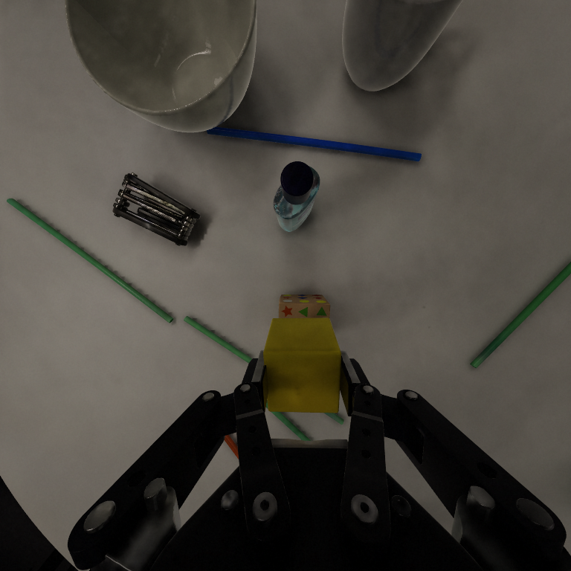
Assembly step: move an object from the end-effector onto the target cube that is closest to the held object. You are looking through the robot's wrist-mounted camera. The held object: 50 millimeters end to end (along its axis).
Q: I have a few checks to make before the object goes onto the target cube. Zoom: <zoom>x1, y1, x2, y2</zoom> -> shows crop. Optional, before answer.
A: <zoom>230, 280, 380, 430</zoom>
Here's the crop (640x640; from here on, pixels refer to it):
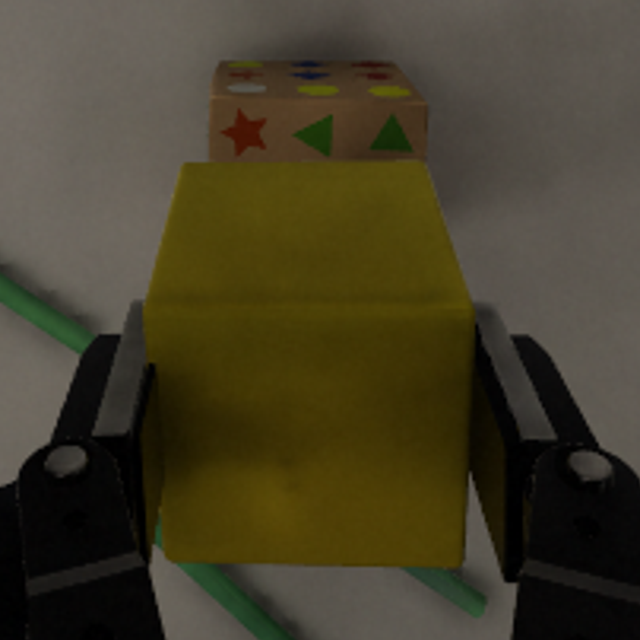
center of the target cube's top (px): (315, 206)
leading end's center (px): (304, 266)
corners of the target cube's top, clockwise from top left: (209, 95), (430, 103), (418, 314), (204, 305)
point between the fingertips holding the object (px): (303, 344)
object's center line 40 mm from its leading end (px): (308, 402)
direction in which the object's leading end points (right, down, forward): [0.05, -0.30, 0.95]
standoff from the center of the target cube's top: 34.7 mm
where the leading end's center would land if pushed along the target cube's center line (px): (299, 209)
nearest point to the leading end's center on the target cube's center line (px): (322, 262)

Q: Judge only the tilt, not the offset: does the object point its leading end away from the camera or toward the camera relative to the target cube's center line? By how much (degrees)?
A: toward, 10 degrees

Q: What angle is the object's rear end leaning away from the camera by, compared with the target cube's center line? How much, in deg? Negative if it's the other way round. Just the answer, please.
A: 10

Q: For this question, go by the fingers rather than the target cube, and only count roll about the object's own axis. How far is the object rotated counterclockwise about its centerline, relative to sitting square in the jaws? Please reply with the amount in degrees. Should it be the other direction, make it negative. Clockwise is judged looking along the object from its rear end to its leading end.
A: 0

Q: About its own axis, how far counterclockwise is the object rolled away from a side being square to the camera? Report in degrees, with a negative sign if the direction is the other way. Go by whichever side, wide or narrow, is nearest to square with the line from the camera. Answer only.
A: -1

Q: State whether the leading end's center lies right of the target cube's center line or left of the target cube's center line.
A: left

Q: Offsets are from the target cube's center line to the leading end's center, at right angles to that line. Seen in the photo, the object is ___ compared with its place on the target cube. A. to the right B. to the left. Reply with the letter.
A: B

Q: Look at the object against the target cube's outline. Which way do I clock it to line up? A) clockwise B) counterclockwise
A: A

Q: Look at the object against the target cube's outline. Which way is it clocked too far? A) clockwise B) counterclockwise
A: B
